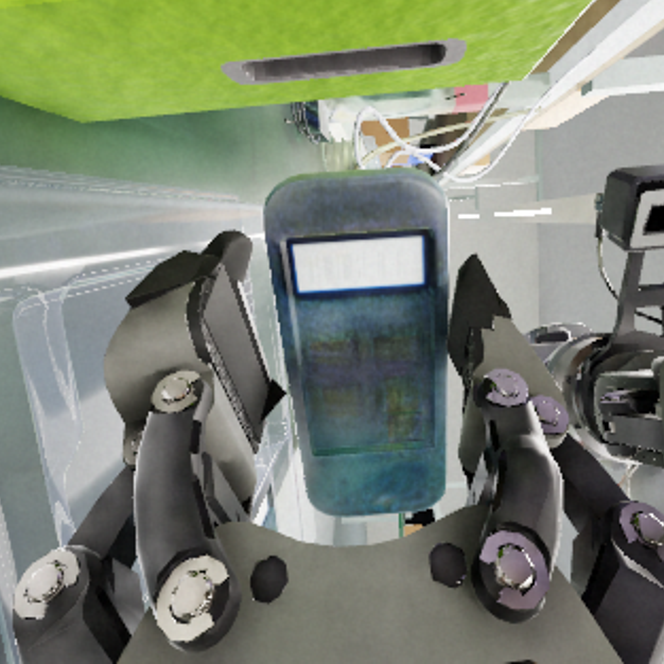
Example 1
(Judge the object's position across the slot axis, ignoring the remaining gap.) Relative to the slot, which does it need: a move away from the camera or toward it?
away

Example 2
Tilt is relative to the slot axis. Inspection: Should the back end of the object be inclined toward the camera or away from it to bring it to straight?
The back end should be inclined 14.0° toward the camera.

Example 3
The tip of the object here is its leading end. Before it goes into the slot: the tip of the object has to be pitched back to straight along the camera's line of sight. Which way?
Away from the lens
